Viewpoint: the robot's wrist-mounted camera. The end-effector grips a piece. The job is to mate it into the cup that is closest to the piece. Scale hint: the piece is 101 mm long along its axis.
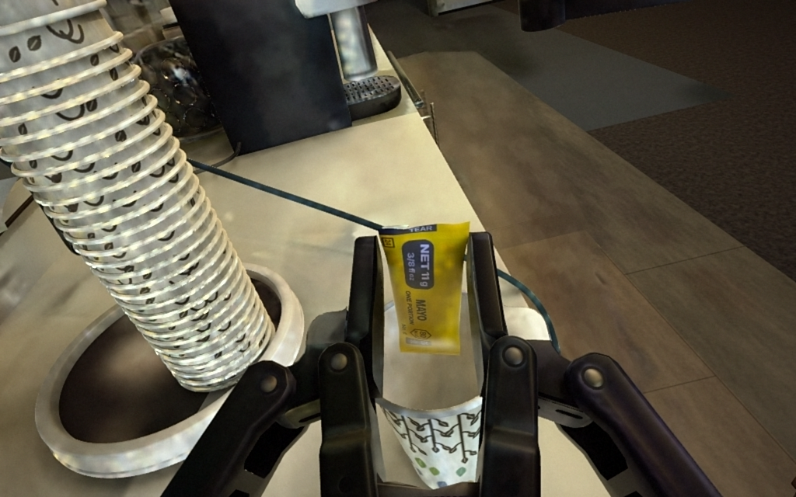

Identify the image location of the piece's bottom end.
[429, 353]
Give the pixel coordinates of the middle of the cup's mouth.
[432, 342]
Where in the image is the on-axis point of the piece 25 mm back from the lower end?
[428, 330]
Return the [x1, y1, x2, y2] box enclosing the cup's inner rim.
[358, 290, 510, 410]
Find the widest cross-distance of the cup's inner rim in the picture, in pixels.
153
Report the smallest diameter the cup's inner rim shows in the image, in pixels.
117
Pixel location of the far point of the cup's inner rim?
[421, 292]
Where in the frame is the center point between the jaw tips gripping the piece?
[424, 249]
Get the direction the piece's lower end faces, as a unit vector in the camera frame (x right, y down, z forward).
[0.08, 0.60, 0.80]
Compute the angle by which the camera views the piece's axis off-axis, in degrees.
24
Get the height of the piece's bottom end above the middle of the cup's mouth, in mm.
12.3
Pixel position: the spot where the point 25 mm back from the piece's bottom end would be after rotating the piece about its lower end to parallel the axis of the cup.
[422, 317]
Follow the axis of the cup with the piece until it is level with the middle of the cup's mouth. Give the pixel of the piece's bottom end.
[433, 369]
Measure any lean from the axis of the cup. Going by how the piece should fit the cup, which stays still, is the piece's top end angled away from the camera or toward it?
The top end is angled 17 degrees toward the camera.
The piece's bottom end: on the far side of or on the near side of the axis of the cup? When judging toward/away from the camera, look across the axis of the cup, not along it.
near side
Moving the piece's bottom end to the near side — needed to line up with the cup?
no
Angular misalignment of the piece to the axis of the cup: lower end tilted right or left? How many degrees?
4° left
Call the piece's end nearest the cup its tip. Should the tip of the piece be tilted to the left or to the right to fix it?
The tip should be tilted to the right.
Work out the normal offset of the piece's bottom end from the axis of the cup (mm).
17.8
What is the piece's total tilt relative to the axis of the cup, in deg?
18
